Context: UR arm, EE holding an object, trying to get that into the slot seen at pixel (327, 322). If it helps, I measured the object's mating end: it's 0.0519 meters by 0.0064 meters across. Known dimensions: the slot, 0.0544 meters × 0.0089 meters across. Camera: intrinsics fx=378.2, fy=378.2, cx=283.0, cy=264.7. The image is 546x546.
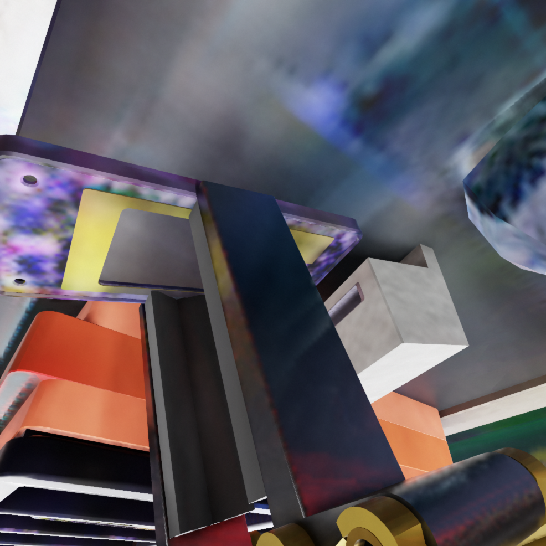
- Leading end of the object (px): (323, 270)
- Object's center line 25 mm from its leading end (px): (268, 263)
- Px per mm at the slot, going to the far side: 1.2
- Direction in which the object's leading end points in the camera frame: [0.83, 0.11, 0.55]
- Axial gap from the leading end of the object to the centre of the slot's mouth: 28 mm
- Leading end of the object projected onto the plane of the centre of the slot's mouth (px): (378, 278)
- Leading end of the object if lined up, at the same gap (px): (276, 319)
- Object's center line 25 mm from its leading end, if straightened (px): (265, 262)

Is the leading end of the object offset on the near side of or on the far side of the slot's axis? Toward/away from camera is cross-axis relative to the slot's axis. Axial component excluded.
Near side

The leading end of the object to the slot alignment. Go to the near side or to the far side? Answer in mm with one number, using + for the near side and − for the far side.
-34

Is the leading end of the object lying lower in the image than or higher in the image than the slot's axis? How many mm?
Higher, 22 mm

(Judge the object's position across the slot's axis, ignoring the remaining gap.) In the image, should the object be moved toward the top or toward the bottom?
Bottom

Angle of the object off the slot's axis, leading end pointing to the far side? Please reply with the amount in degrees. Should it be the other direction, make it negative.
5
